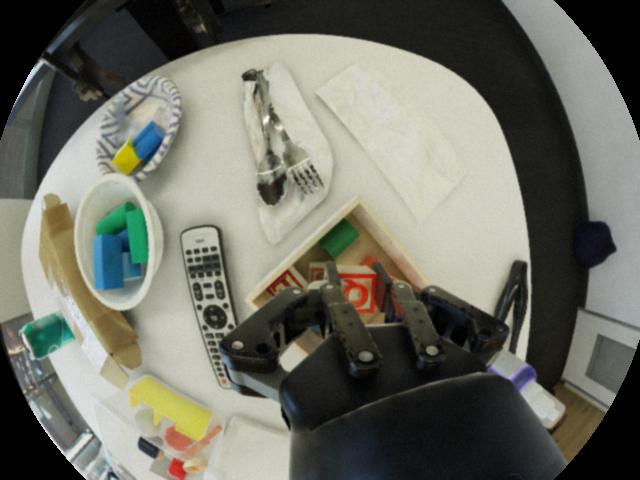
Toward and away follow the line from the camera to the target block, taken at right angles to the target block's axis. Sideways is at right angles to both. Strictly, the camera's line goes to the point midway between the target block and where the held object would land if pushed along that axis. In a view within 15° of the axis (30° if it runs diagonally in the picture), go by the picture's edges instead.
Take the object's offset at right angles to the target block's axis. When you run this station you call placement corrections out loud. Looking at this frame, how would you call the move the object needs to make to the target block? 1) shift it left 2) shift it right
1
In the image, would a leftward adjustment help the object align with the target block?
Yes
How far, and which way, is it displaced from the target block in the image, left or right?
18.3 mm right
